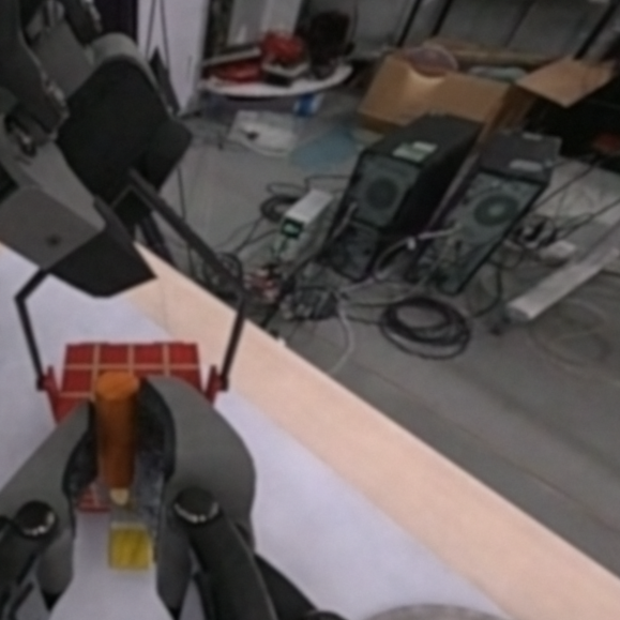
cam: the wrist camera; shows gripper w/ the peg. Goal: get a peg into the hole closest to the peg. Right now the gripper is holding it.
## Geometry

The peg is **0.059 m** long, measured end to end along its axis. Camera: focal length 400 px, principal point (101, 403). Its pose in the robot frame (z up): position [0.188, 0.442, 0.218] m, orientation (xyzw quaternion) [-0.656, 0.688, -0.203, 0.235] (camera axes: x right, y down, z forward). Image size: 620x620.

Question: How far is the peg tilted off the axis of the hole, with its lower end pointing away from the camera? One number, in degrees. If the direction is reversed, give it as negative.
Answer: -11

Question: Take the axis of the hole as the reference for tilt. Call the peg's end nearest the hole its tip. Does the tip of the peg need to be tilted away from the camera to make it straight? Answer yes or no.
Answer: yes

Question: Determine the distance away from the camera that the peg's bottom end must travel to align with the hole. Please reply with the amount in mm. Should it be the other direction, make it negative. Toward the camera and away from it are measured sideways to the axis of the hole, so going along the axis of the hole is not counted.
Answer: +6.5

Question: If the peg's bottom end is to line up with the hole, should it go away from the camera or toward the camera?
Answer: Away

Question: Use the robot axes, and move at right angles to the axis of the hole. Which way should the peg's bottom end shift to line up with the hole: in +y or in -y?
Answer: -y

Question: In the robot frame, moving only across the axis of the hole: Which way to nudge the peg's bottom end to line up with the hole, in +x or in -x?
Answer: +x

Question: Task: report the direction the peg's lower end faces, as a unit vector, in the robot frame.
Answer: [-0.20, 0.02, -0.98]

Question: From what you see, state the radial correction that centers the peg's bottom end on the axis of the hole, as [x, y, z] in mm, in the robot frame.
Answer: [6.3, -4.6, 0.0]

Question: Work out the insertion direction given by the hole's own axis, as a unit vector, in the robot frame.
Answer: [0.00, 0.00, -1.00]
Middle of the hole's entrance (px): (130, 503)
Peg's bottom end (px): (119, 499)
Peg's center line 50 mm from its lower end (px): (116, 405)
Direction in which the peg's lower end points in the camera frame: [0.05, 0.74, 0.67]
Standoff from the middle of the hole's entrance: 19.6 mm
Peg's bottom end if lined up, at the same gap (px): (130, 484)
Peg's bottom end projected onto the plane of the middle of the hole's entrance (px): (120, 517)
